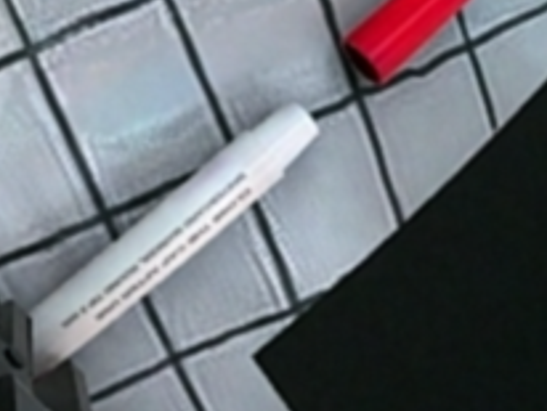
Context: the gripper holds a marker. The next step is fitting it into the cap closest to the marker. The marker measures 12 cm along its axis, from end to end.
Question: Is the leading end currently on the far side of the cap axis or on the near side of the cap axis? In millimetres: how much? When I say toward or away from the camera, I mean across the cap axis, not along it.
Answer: Unclear from this view: somewhere between 12.0 mm to the near side and 0.0 mm. I'd look again from closer, or from another side.
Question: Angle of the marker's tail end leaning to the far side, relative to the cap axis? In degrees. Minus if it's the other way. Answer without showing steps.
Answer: -5
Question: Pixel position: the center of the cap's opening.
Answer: [360, 62]
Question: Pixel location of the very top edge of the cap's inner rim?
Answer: [344, 43]
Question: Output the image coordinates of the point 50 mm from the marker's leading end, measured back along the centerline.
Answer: [156, 246]
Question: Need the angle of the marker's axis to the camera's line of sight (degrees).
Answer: 76 degrees
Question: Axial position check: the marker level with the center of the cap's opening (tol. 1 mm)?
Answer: No
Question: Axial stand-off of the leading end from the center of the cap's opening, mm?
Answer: 21.2 mm
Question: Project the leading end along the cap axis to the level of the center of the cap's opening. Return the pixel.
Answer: [364, 63]
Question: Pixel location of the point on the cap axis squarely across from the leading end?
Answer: [301, 115]
